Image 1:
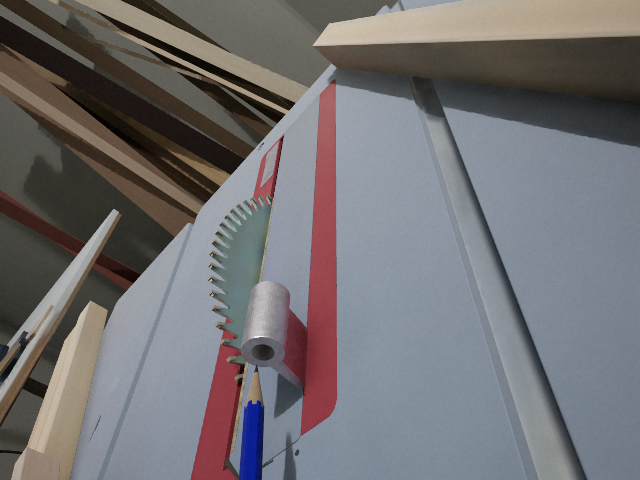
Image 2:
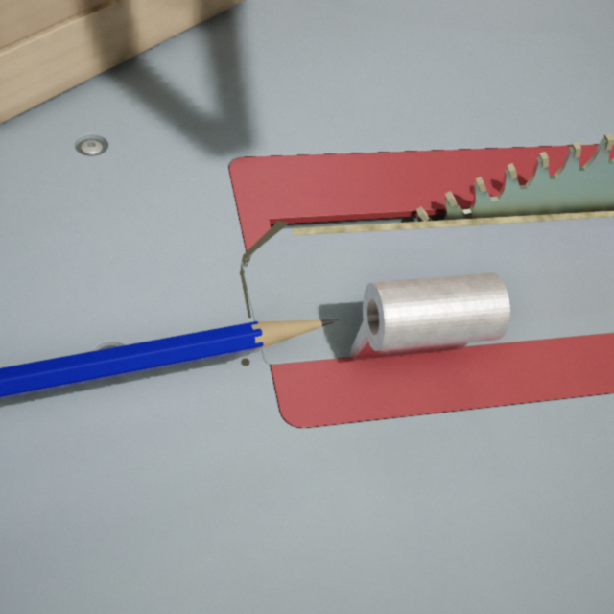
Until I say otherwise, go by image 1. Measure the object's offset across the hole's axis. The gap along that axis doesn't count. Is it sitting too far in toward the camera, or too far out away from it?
Too far in toward the camera

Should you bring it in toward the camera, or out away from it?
Out away from it

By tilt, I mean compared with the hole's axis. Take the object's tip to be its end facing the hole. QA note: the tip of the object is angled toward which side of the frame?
Left

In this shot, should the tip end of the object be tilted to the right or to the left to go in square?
It should be tilted to the right.

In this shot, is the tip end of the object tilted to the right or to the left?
It's tilted to the left.

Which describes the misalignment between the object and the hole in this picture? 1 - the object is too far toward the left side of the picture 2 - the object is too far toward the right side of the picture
1

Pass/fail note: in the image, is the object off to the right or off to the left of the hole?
Off to the left

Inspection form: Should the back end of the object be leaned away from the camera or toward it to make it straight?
The back end should be leaned 6° away from the camera.

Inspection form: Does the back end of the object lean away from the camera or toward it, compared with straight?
The back end leans 6° toward the camera.

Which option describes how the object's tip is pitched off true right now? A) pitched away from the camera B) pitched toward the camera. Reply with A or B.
A
